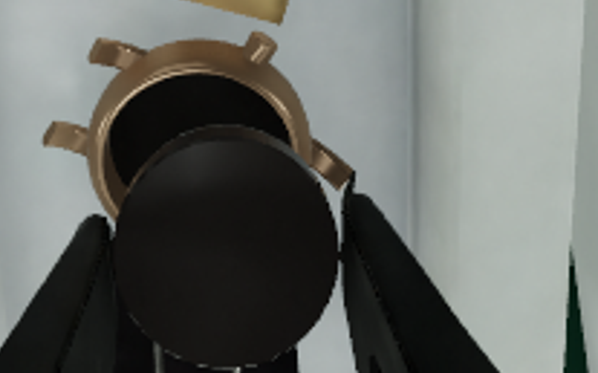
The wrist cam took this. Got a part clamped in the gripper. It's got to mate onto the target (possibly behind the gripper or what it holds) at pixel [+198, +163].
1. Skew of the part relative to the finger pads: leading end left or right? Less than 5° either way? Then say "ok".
ok

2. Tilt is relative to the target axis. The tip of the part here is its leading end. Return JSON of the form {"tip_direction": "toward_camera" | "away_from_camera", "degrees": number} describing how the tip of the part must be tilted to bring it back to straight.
{"tip_direction": "toward_camera", "degrees": 11}

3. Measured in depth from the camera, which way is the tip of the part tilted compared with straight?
Away from the camera

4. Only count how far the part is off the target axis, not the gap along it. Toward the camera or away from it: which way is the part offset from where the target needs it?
Away

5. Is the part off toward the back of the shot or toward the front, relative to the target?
Toward the back

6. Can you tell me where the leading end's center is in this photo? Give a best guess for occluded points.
[225, 230]

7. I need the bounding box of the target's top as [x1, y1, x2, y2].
[90, 59, 308, 260]

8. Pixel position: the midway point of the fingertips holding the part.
[227, 231]

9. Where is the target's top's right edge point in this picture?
[308, 166]

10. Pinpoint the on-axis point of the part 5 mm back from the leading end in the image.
[225, 246]

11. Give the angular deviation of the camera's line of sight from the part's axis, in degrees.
26°

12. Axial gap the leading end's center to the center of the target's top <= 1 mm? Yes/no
No

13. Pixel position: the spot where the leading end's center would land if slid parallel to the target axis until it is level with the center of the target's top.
[225, 186]
